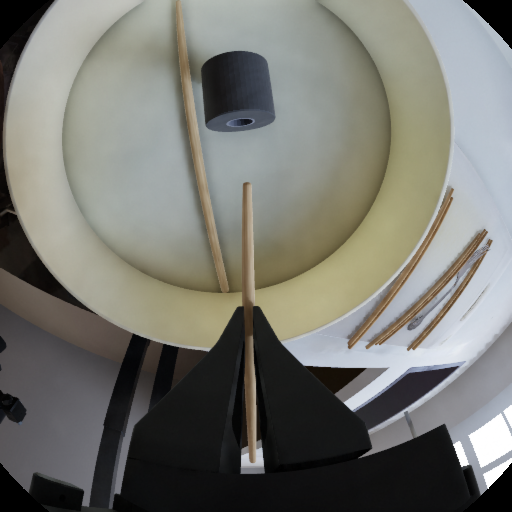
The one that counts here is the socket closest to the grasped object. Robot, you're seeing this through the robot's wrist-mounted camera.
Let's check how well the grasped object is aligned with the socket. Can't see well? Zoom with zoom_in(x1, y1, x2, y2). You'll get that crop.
zoom_in(170, 80, 340, 250)
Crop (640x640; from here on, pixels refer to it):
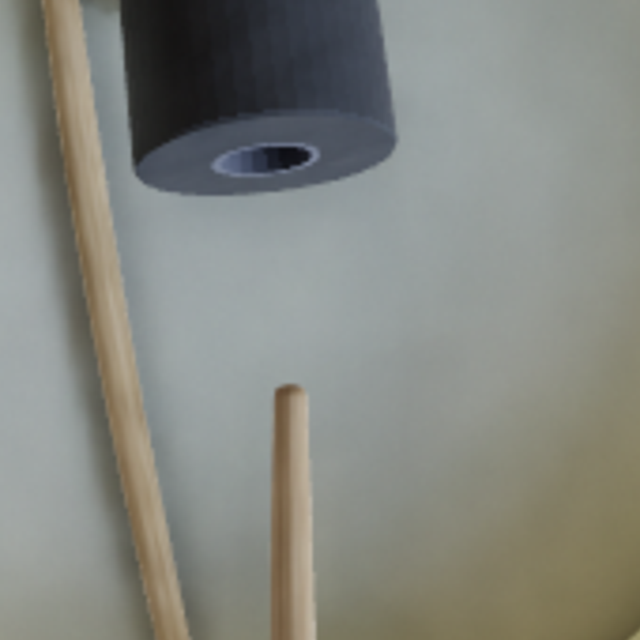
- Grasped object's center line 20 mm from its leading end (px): [291, 563]
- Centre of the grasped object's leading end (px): [290, 384]
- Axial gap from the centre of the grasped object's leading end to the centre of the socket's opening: 26.5 mm
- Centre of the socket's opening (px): [266, 160]
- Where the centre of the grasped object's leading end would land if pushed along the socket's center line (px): [264, 155]
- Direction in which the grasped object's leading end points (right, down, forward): [0.00, -0.96, -0.28]
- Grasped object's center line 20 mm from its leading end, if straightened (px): [310, 561]
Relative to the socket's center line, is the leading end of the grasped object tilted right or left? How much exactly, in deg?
Right, 6 degrees
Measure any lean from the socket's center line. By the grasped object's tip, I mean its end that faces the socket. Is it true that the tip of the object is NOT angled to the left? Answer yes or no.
yes
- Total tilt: 6 degrees
